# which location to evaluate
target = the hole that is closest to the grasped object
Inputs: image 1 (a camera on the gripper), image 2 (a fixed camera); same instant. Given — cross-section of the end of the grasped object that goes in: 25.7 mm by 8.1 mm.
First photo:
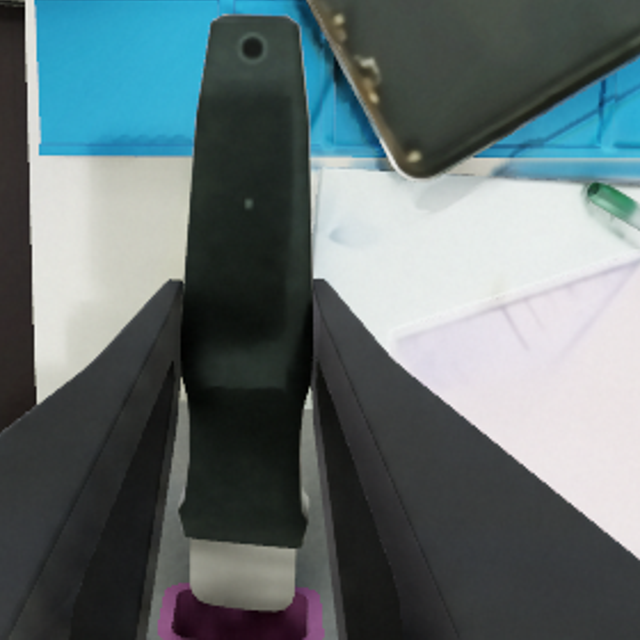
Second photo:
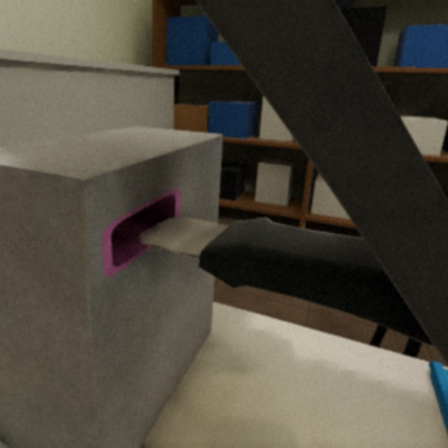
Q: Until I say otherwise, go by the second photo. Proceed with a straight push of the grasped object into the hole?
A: Not yet. Twist the grasped object 5° counterclockwise, as seen from its tail end. Then push it straight in.
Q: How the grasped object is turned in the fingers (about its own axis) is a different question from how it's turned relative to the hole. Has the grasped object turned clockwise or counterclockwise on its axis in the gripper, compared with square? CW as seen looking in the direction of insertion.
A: clockwise
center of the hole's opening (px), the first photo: (241, 613)
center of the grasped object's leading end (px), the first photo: (241, 607)
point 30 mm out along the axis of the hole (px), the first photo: (246, 480)
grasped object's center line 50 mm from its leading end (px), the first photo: (247, 377)
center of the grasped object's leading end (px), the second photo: (154, 226)
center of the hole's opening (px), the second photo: (148, 226)
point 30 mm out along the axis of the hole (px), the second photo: (275, 254)
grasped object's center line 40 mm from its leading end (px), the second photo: (338, 267)
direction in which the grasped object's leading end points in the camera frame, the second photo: [-0.91, -0.16, 0.38]
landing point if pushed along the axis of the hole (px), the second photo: (148, 224)
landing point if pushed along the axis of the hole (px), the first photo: (241, 615)
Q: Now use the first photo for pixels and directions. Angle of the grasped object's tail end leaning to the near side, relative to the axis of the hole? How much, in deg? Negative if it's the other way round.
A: -1
